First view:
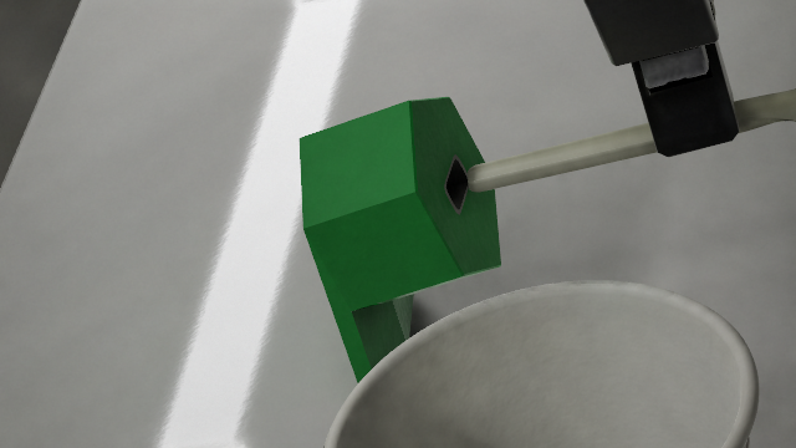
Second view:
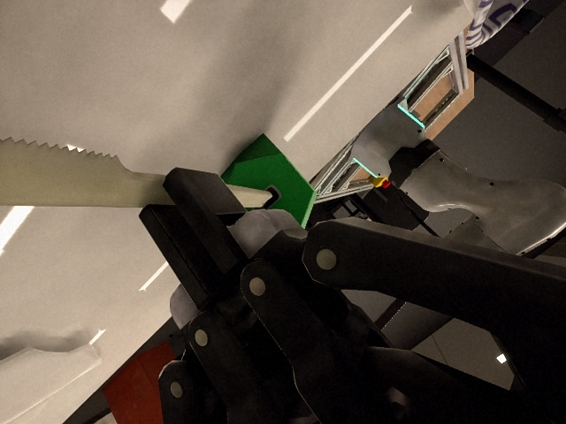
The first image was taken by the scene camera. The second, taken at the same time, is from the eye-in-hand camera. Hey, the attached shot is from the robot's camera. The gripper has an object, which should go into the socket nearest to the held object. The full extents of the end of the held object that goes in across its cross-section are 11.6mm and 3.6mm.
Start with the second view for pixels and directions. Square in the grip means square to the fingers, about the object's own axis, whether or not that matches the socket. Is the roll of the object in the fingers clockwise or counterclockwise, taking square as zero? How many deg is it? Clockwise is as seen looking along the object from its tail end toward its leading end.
clockwise, 3 degrees

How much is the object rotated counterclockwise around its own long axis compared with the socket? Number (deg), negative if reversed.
0

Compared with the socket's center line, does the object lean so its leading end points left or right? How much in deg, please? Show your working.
Leading end at (266, 199)
50 mm back along its center line: (204, 195)
If it were straight, that would be at (233, 198)
The difference has a component of 31.2 px left
At about 2.47 px/mm, that's 31.2 / 2.47 = 12.6 mm
Its tail end leans asin(12.6 / 50) = 15° that way, so its leading end points right
=> right, 15 degrees

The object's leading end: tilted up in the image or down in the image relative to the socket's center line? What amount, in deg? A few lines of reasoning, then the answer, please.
Leading end at (266, 199)
50 mm back along its center line: (204, 195)
If it were straight, that would be at (233, 198)
The difference has a component of 3.3 px up in the image
At about 2.63 px/mm, that's 3.3 / 2.63 = 1.3 mm
Its tail end leans asin(1.3 / 50) = 1° that way, so its leading end points down in the image
=> down, 1 degree

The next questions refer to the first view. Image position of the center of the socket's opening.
(457, 184)

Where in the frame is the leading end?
(468, 180)

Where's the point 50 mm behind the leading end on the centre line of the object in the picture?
(650, 137)

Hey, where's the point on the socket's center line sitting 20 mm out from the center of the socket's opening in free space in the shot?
(523, 162)

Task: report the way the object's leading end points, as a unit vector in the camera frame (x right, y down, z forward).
[-0.96, 0.23, 0.16]

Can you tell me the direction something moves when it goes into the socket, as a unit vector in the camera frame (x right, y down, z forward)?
[-0.87, 0.28, 0.39]

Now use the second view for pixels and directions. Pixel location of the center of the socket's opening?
(265, 200)

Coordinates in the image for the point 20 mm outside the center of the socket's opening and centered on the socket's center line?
(255, 200)

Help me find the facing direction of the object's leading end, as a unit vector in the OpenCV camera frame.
[0.42, -0.01, 0.91]

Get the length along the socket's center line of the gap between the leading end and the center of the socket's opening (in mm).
4.1 mm

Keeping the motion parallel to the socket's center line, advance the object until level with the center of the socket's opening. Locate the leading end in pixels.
(268, 199)

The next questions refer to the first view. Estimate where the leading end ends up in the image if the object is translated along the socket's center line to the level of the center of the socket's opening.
(455, 185)
